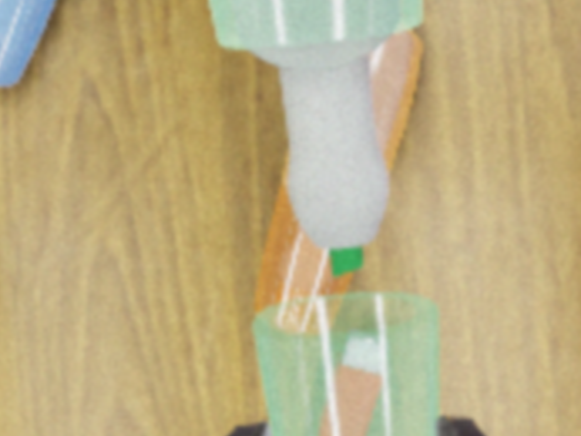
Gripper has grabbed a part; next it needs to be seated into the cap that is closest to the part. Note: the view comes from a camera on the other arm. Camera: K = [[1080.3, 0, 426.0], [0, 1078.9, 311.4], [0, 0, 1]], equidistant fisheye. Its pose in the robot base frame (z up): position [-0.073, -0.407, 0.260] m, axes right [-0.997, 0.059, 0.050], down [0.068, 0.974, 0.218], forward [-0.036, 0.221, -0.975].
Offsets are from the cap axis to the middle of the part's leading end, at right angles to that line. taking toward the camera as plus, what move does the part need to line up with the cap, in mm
+2 mm
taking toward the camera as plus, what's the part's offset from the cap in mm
-2 mm
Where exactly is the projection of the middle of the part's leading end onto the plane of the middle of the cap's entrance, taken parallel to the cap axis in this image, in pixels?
(351, 308)
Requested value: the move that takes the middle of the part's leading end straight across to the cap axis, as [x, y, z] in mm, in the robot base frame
[0.7, 0.4, 2.0]
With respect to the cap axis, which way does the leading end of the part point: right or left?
right
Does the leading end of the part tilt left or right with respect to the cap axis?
right
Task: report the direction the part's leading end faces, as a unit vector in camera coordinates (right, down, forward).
[0.07, 0.88, 0.47]
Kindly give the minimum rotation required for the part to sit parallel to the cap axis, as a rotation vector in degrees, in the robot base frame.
[3, 0, -2]
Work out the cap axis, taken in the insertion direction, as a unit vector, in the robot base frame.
[0.00, 0.98, -0.20]
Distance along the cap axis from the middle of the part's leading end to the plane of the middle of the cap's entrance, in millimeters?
5 mm
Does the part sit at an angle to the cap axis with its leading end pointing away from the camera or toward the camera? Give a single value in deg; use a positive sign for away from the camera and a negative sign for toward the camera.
3
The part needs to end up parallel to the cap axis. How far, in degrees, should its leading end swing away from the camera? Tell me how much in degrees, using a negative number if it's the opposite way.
-3
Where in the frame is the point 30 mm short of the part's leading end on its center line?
(323, 57)
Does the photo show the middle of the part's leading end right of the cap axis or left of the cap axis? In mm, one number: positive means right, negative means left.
1
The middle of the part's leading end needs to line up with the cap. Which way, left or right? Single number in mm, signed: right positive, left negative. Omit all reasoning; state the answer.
-1
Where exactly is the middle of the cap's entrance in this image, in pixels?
(345, 314)
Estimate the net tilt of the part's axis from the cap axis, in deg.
4 degrees
